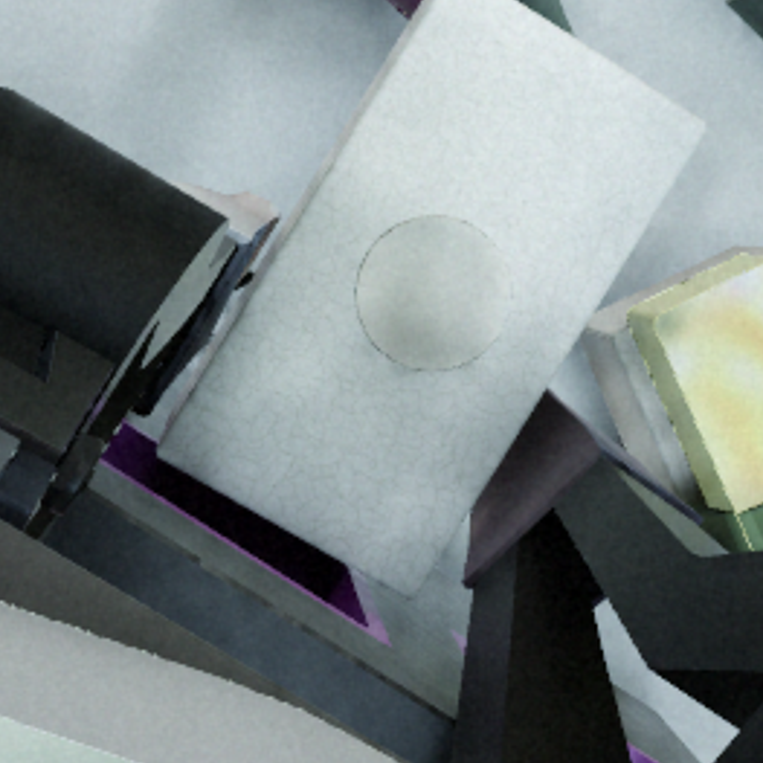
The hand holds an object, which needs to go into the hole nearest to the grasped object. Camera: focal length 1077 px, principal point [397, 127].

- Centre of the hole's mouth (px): [229, 512]
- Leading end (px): [286, 497]
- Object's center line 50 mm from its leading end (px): [481, 183]
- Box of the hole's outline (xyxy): [85, 412, 369, 629]
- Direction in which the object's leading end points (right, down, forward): [-0.53, 0.85, 0.01]
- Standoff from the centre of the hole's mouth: 5.8 mm
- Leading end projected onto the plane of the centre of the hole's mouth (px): [262, 534]
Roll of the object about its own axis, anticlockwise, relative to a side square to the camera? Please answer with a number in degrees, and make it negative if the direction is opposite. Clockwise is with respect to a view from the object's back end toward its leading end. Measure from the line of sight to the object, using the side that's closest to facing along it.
11
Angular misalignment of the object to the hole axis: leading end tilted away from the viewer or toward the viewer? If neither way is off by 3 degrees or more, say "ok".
Away
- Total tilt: 10 degrees
